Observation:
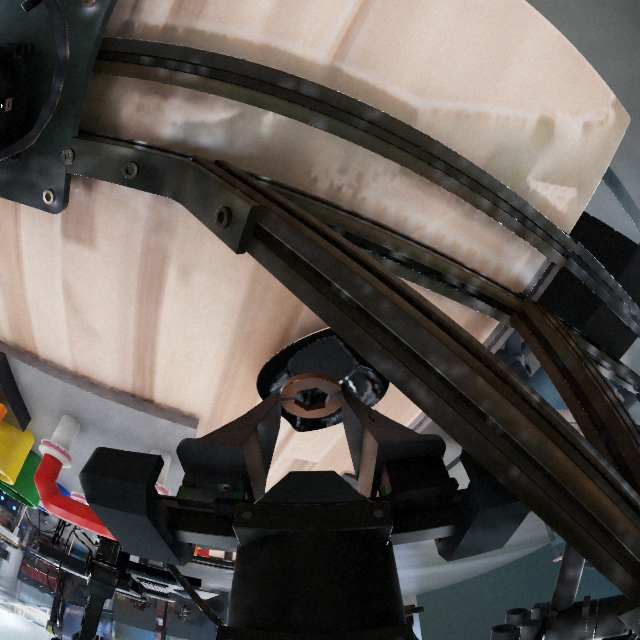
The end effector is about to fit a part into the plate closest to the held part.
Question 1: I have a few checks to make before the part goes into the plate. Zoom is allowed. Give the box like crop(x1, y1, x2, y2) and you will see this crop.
crop(120, 110, 440, 430)
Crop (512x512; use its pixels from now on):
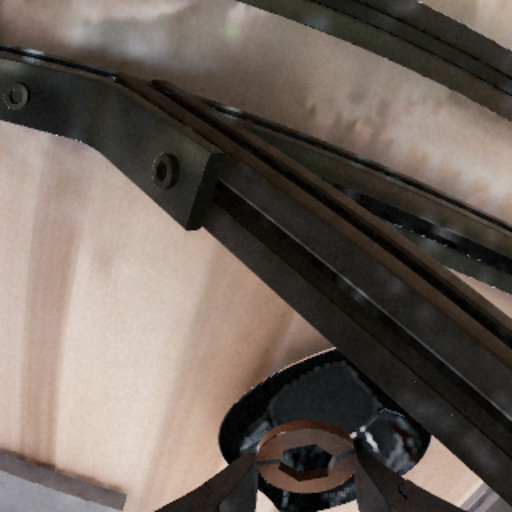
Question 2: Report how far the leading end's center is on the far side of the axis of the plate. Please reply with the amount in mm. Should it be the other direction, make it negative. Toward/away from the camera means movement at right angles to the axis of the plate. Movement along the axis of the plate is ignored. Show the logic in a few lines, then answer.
Leading end at (306, 454), plate at (325, 443)
Gap along the axis ≈ 22.5 mm
Pushed straight in, it lands at (306, 411)
Its miss has a component of 32.2 px toward the camera
Scale that way ≈ 1.67 px/mm
Offset = 32.2 / 1.67 = 19.3 mm
So: -19.3
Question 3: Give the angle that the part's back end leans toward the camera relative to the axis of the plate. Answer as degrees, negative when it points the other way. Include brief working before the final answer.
If it were straight, the part would be seen about 49° from end-on
It's seen about 49° from end-on
Its back end leans 49 - 49 = 0°
So: 0
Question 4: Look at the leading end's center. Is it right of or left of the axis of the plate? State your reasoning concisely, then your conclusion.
Leading end at (306, 454), plate at (325, 443)
Gap along the axis ≈ 22.5 mm
Pushed straight in, it lands at (306, 411)
Its miss has a component of 18.1 px left
Scale that way ≈ 2.42 px/mm
Offset = 18.1 / 2.42 = 7.5 mm
So: left
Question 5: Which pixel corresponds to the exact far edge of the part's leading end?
(308, 484)
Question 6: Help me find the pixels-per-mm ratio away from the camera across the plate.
1.6
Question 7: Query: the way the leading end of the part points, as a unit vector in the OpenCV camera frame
[-0.03, -0.59, 0.81]
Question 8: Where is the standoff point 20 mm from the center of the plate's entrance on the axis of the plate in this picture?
(327, 480)
